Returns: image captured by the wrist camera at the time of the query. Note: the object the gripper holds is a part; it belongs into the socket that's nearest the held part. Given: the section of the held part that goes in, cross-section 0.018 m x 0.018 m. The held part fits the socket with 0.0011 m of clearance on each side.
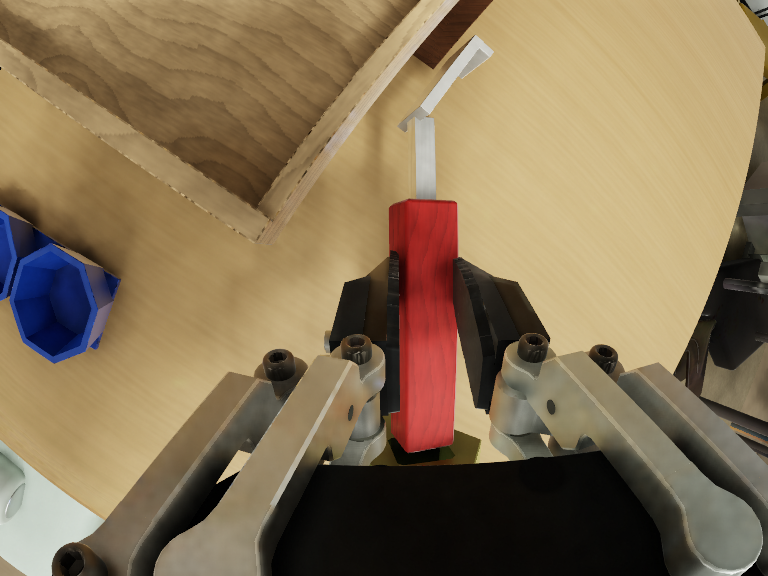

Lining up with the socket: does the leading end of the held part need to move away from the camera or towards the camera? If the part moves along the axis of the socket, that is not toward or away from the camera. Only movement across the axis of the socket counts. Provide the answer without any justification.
towards
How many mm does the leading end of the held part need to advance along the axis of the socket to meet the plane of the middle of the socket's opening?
2.2 mm
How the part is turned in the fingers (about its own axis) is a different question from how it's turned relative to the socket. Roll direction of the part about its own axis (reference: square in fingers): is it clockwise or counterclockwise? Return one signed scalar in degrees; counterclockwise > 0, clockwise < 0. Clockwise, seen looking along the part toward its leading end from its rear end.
18.9
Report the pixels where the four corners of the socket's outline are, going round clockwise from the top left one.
x=386, y=438, x=438, y=432, x=456, y=457, x=398, y=465
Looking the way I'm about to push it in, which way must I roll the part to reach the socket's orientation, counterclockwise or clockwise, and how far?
Clockwise, 6.6°.
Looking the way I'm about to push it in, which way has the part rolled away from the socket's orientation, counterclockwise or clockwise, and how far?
Counterclockwise, 6.6°.
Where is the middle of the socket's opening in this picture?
x=420, y=448
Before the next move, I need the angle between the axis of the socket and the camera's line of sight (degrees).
60.8°
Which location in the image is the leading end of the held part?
x=421, y=440
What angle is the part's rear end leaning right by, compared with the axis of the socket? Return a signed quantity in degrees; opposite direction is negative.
0.2
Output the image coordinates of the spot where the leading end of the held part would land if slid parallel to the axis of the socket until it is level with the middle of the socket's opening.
x=421, y=445
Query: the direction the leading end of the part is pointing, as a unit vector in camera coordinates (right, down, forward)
[0.01, 1.00, 0.10]
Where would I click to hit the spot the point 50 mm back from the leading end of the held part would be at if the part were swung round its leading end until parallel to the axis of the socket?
x=422, y=301
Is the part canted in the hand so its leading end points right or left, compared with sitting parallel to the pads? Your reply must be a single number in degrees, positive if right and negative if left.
0.0
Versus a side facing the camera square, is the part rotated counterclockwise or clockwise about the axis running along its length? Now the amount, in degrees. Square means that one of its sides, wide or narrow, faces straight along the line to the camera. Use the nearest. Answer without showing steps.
counterclockwise, 22.5°
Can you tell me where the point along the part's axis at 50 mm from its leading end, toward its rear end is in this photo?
x=423, y=300
